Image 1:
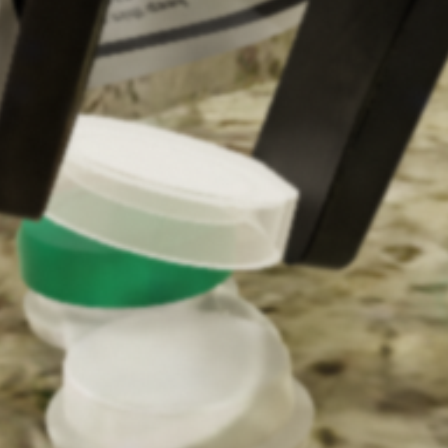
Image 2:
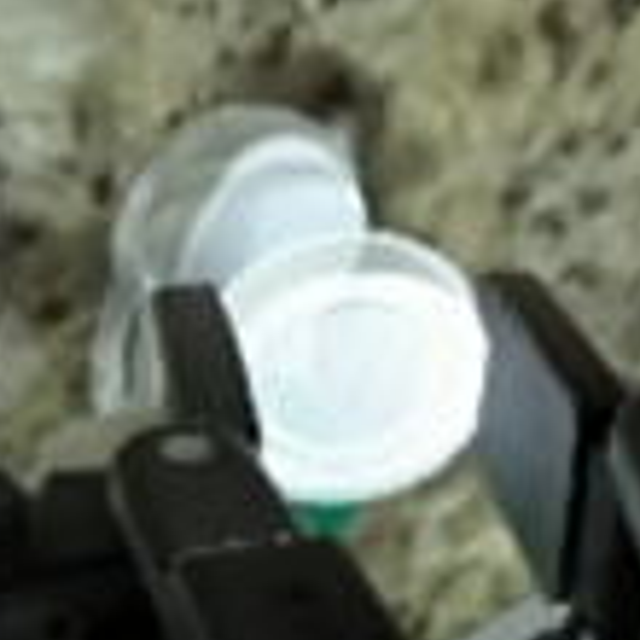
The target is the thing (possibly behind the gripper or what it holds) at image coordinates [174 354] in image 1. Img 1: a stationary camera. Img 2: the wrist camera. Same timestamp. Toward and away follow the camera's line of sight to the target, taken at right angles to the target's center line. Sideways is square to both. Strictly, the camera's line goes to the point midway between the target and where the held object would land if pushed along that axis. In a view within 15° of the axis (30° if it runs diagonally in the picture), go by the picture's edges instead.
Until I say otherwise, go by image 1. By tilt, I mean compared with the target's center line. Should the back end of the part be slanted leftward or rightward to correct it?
It should be slanted leftward.
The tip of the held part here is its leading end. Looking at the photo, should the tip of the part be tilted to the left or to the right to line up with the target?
To the right.
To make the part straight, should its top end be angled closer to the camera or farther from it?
It should be angled closer to the camera.
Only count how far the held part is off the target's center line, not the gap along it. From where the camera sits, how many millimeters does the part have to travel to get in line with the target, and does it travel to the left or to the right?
2.3 mm, to the right
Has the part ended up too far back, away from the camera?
Yes
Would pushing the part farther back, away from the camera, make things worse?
Yes
